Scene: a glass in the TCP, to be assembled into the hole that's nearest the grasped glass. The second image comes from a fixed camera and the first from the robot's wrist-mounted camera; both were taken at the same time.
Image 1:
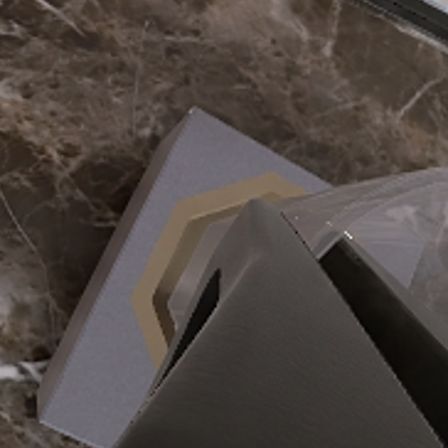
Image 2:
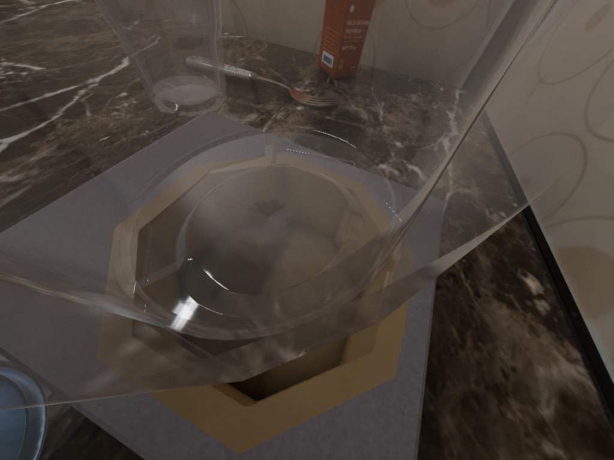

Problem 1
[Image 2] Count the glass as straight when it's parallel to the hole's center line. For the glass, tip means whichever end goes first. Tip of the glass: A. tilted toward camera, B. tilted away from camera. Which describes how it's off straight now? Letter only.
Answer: A
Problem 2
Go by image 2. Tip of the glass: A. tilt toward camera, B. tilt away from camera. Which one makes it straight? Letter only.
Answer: B
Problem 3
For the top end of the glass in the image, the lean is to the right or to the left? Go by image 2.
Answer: left
